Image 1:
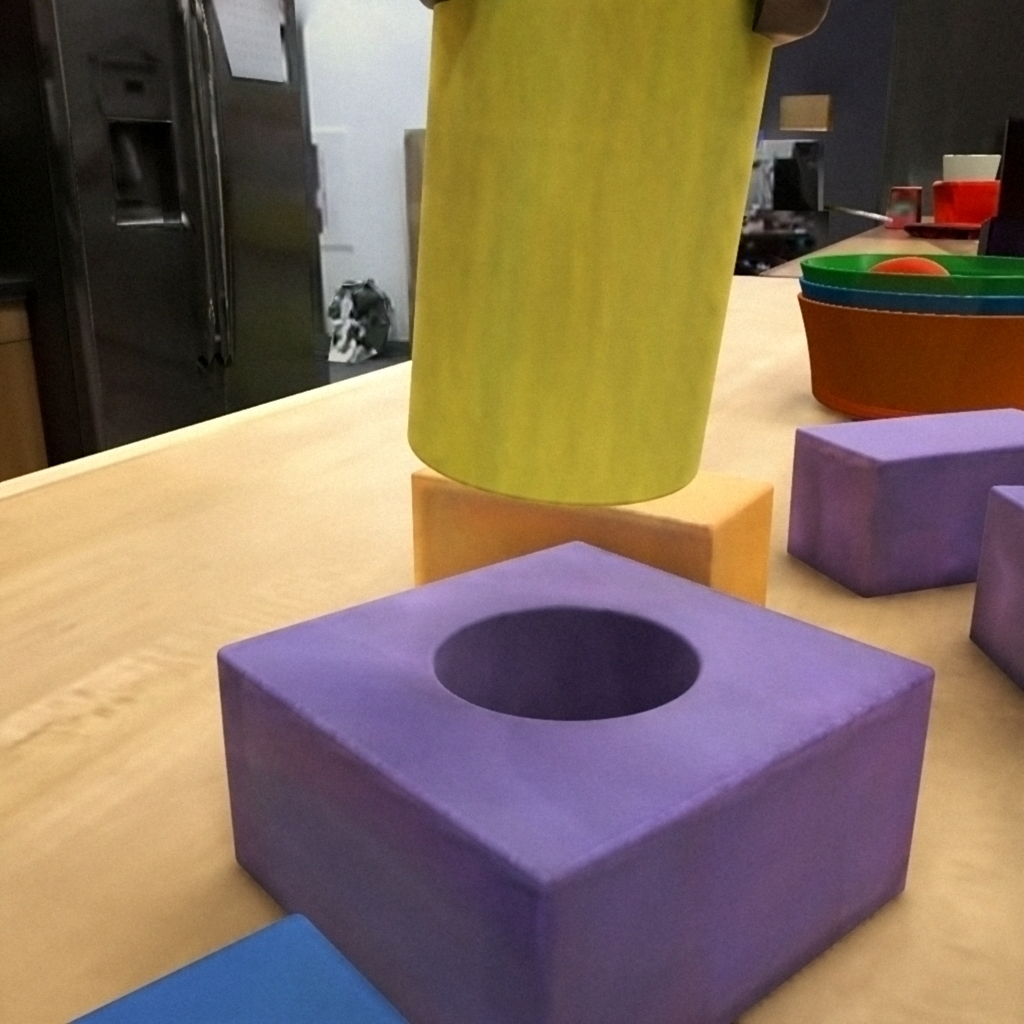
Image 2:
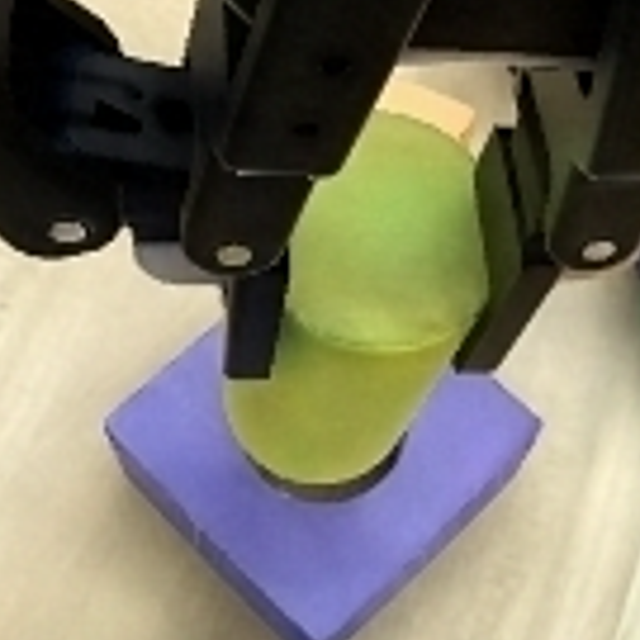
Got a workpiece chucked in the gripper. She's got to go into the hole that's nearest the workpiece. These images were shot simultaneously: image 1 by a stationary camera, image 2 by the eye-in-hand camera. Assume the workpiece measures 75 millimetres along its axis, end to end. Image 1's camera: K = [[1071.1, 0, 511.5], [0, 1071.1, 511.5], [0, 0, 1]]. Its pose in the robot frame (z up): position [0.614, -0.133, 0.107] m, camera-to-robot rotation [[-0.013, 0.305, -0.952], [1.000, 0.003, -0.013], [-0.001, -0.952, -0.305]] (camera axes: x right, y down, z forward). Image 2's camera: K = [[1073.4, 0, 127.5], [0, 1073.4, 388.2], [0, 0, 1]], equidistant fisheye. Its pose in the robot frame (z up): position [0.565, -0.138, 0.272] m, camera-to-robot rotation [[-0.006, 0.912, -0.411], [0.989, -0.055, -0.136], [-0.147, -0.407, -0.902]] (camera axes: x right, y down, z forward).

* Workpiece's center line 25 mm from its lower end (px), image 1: [575, 259]
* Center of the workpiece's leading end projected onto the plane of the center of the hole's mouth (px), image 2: [314, 451]
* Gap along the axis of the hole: 32.9 mm
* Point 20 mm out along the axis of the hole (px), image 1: [567, 527]
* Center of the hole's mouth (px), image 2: [323, 423]
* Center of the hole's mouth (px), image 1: [565, 656]
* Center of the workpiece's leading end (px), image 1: [552, 450]
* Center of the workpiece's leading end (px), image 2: [317, 393]
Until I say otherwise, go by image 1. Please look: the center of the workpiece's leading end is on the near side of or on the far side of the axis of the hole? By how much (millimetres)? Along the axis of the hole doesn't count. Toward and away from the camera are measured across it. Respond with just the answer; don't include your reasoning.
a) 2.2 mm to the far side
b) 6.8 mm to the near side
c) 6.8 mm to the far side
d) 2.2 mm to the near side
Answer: b
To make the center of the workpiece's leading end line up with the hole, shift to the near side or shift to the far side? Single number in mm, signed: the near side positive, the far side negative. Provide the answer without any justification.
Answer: -6.8
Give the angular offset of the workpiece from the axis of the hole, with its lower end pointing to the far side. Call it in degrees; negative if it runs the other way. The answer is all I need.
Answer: 5
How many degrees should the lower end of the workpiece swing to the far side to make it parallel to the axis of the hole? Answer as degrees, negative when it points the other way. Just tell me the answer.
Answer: -5
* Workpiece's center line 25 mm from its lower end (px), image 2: [333, 350]
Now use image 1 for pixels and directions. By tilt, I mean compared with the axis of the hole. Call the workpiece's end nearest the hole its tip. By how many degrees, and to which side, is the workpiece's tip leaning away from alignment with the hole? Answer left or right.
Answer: 6 degrees, left
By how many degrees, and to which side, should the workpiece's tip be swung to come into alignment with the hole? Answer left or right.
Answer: 6 degrees, right
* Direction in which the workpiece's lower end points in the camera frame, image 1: [-0.10, 0.91, 0.40]
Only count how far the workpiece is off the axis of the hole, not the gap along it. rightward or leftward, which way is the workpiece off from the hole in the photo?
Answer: leftward
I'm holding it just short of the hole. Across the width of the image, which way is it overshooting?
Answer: To the left.
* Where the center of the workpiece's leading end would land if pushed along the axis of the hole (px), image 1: [550, 677]
